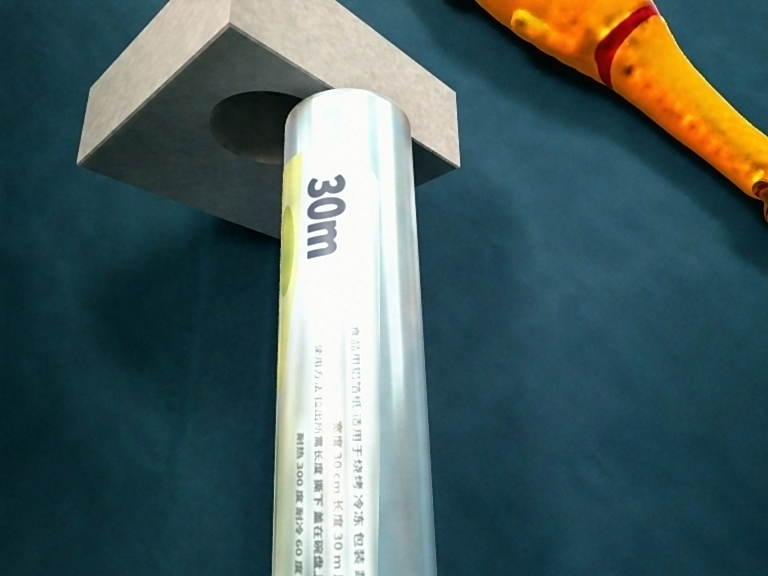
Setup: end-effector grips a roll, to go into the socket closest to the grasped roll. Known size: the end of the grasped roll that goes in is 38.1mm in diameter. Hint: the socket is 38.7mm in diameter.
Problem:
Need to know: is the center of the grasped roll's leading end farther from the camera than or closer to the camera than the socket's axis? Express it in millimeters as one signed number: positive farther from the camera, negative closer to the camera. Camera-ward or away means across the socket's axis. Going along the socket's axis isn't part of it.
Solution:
-6.6
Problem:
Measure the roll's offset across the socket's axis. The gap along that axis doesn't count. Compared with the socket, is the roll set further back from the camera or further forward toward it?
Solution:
Further forward
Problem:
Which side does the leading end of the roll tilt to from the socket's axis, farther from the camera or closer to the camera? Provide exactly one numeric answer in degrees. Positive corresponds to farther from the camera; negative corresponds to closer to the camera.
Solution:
1
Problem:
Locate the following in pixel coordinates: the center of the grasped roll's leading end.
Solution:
(348, 125)
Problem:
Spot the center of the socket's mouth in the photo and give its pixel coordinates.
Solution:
(272, 131)
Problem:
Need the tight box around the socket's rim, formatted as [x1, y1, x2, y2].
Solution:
[207, 90, 335, 164]
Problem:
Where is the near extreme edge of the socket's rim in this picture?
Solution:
(269, 91)
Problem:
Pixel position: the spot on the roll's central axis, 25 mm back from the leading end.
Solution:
(349, 197)
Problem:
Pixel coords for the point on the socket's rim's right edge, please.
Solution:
(335, 135)
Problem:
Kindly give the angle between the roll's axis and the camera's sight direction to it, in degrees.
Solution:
55
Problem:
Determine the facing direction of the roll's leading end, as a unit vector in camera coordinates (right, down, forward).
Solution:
[-0.03, -0.94, 0.34]
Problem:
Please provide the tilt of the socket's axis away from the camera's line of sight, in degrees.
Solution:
56
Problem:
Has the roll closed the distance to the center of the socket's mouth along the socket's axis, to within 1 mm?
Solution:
yes
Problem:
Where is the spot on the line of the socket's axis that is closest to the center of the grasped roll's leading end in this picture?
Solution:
(272, 132)
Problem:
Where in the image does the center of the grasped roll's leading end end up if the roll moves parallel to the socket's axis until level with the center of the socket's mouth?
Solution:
(348, 123)
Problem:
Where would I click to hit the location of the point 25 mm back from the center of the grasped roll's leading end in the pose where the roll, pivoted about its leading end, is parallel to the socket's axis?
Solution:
(347, 198)
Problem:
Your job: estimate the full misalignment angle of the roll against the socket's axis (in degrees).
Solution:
1
